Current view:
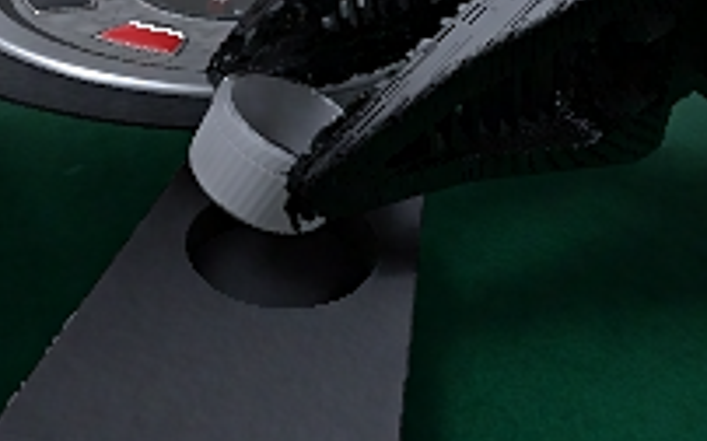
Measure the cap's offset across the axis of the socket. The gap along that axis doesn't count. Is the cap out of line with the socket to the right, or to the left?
left

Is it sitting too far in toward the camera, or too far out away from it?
Too far out away from it

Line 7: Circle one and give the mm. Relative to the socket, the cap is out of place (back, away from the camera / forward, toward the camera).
Back, away from the camera, 8.0 mm

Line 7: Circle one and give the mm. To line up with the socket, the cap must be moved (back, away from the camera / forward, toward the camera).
Forward, toward the camera, 8.0 mm

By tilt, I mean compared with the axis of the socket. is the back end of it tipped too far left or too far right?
right

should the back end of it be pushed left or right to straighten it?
left

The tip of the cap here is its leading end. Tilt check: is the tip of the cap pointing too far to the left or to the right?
left
